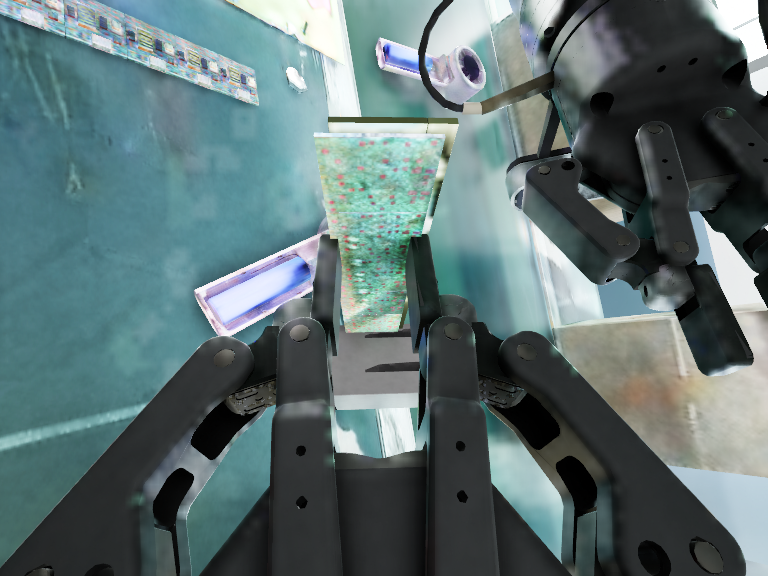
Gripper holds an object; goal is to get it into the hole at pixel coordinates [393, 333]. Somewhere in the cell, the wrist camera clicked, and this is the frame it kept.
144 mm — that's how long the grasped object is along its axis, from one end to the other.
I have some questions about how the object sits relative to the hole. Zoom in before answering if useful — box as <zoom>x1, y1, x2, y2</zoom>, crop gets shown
<zoom>260, 200, 430, 370</zoom>
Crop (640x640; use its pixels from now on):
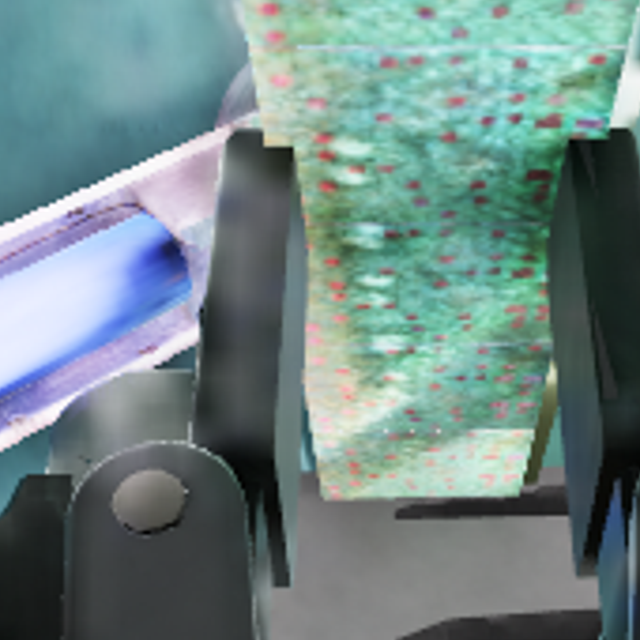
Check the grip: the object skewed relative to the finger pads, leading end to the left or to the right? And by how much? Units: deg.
0 deg
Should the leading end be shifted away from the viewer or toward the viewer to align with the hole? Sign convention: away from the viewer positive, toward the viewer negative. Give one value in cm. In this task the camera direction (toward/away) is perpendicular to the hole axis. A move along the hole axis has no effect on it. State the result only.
-0.08
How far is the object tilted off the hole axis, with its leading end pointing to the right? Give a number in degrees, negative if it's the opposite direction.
0
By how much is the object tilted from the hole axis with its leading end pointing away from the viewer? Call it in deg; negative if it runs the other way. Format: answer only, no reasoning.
1
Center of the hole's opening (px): (504, 501)
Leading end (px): (430, 485)
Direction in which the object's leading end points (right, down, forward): [-0.04, 0.43, 0.90]
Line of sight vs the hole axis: 20 deg
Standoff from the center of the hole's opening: 0.05 cm
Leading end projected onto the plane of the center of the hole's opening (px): (430, 486)
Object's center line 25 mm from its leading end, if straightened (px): (433, 423)
